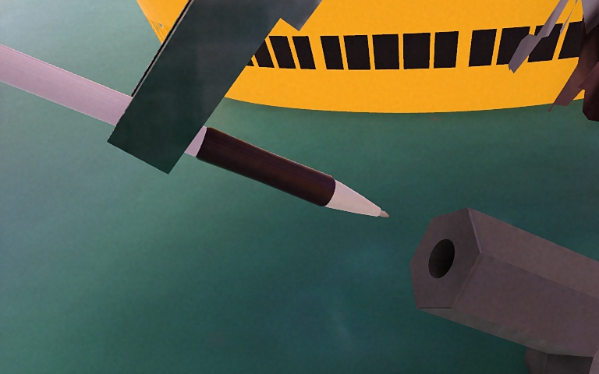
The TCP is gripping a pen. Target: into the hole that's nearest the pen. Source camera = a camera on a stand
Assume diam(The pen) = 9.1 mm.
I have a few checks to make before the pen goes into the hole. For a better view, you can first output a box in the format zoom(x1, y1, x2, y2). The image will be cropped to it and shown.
zoom(290, 140, 480, 330)
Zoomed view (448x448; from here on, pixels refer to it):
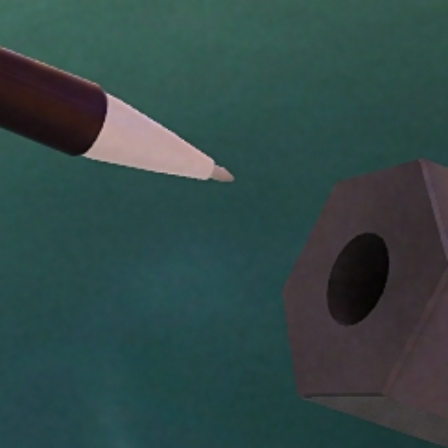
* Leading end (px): (232, 179)
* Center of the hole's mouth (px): (357, 278)
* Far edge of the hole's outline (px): (332, 268)
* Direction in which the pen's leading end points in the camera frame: [0.89, 0.35, 0.29]
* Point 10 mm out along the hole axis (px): (289, 253)
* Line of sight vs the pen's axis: 63°
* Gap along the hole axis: 18 mm
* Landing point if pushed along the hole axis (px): (353, 226)
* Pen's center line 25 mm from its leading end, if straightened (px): (53, 108)
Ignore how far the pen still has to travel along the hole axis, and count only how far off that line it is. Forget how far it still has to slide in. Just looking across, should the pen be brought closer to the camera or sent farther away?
closer
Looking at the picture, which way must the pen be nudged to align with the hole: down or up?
Down
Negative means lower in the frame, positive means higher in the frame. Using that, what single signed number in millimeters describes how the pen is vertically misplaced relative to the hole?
+6 mm
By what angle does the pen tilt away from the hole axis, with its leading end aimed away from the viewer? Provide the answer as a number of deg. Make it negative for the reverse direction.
1
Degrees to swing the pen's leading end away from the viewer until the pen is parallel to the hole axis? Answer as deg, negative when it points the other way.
-1
